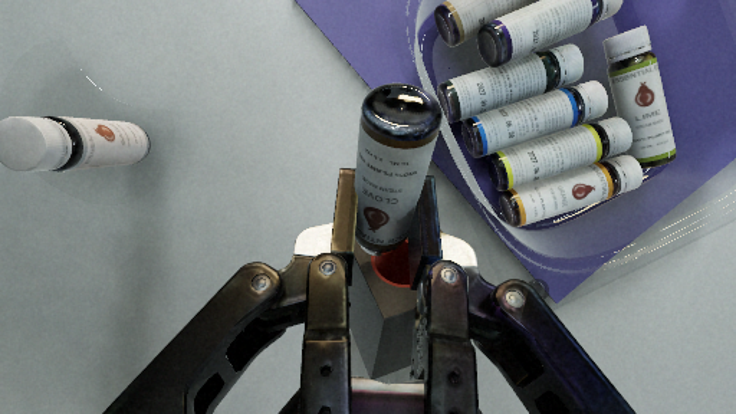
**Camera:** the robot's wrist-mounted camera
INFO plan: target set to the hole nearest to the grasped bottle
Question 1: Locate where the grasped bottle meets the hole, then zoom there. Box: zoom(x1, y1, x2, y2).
zoom(210, 90, 500, 380)
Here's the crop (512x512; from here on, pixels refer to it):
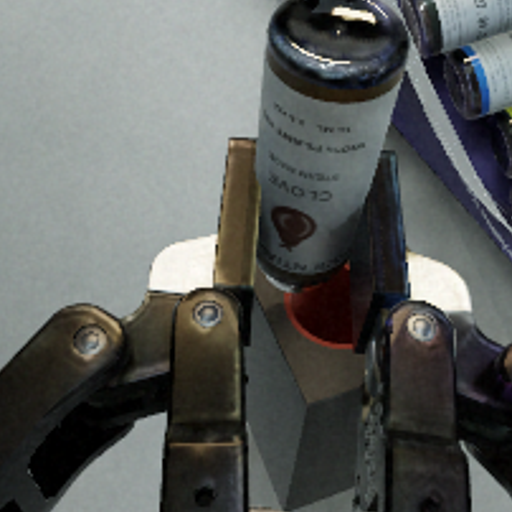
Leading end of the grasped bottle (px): (295,264)
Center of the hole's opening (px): (337,303)
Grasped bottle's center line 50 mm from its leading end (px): (324,113)
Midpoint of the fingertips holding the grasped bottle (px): (307,174)
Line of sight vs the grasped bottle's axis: 34°
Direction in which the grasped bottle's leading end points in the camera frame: [-0.08, 0.61, 0.78]
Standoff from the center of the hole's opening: 14 mm
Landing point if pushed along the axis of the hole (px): (290,300)
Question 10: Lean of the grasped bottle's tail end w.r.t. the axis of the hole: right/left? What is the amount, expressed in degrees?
Right, 1°
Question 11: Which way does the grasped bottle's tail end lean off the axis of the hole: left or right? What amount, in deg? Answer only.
Right, 1°
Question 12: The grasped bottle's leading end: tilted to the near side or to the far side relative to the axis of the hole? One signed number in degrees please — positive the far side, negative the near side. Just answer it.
7
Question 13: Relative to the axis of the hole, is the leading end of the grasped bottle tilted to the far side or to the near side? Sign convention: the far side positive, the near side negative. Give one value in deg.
7
